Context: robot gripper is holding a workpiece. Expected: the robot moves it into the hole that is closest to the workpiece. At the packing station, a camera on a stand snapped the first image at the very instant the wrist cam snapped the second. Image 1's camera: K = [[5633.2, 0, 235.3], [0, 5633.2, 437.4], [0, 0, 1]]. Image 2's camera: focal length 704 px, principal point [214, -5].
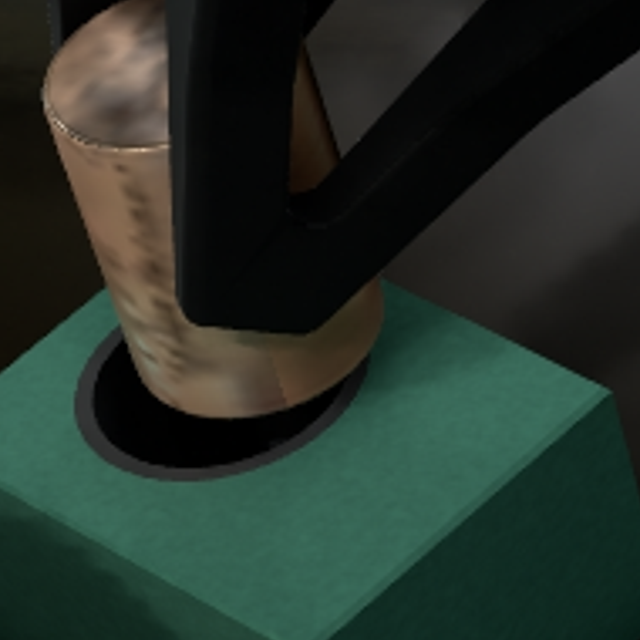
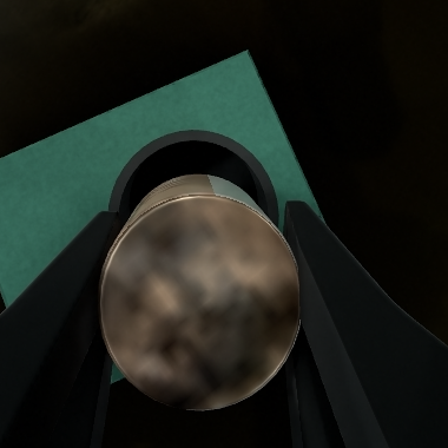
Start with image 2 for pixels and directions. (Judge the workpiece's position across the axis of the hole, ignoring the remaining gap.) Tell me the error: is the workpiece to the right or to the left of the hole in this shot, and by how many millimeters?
To the right, 1 millimeter

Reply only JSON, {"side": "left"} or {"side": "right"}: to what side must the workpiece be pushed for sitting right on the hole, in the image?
{"side": "left"}

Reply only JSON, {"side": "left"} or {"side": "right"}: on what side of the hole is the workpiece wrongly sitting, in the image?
{"side": "right"}

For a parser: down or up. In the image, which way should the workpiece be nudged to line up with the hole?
up

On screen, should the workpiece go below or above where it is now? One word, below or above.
above

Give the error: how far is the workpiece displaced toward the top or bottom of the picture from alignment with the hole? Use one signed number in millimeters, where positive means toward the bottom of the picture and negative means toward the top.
+5 mm
